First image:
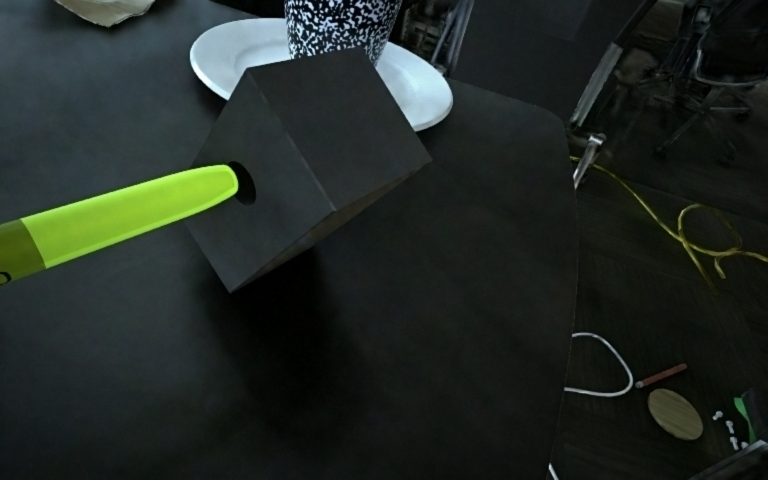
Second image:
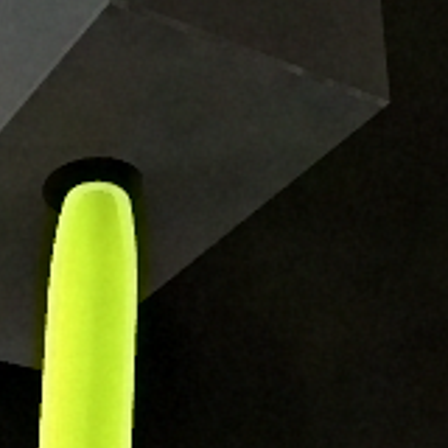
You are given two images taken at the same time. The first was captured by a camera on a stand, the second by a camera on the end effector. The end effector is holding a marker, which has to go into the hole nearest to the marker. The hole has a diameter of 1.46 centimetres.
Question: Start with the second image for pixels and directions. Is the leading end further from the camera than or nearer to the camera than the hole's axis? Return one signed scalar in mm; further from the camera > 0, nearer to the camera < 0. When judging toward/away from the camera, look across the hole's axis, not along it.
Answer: -4

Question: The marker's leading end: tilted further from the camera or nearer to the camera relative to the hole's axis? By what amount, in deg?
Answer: Nearer, 0.7°

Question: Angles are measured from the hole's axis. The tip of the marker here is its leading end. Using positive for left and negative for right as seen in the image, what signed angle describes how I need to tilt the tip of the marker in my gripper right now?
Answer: 4.5°

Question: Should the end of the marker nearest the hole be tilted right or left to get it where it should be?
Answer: left
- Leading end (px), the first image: x=231, y=178
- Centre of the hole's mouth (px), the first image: x=240, y=184
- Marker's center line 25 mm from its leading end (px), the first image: x=147, y=206
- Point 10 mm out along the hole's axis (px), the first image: x=212, y=195
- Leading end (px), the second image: x=97, y=196
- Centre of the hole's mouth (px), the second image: x=93, y=188
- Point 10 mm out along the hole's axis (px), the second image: x=95, y=251
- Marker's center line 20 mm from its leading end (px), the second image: x=90, y=328
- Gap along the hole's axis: 4 mm
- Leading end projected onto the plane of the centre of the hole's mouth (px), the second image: x=96, y=173
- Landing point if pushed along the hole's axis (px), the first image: x=241, y=174

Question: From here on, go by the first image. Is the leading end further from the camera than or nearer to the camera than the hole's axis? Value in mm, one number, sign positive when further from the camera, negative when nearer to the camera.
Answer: -3

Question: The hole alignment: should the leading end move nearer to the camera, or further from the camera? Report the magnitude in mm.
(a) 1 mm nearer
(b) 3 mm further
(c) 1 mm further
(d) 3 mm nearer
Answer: b

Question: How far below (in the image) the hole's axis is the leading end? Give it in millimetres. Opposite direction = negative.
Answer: -2

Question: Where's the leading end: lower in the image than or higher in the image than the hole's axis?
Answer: Higher
